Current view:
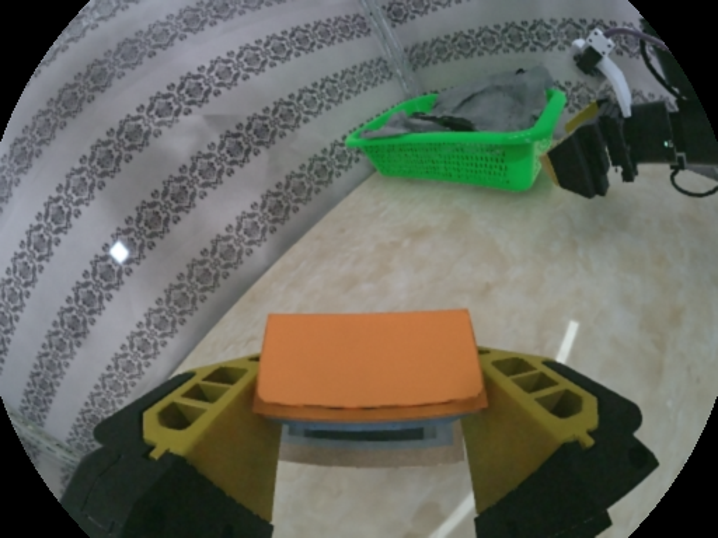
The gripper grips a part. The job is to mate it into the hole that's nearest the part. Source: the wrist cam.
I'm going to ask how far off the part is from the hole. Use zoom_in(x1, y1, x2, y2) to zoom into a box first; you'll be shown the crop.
zoom_in(270, 230, 570, 530)
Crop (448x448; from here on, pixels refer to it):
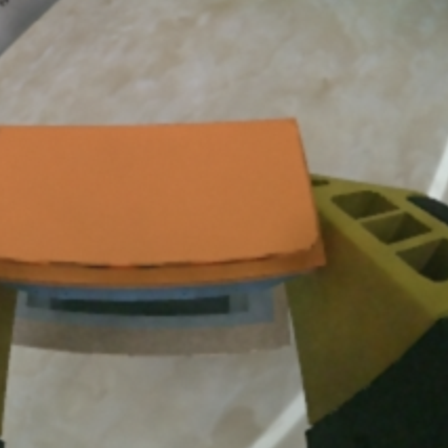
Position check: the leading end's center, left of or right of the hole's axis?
right
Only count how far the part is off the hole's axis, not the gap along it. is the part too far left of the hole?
no
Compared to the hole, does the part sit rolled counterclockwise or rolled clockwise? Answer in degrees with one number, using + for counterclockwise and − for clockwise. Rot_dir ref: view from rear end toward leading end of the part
2.1
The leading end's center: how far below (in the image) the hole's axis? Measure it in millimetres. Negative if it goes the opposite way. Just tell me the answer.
-2
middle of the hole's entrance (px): [138, 259]
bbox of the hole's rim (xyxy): [25, 201, 249, 311]
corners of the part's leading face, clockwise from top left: [46, 198], [248, 193], [260, 291], [38, 296]
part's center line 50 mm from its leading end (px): [148, 194]
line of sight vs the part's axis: 11.2°
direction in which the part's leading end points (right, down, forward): [0.04, 0.63, 0.78]
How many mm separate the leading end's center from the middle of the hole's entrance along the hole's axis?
Can't tell exactly from nearly end-on: about 4 to 18 mm. A look from the side would settle it.
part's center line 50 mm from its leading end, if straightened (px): [148, 197]
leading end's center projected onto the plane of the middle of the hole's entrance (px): [148, 252]
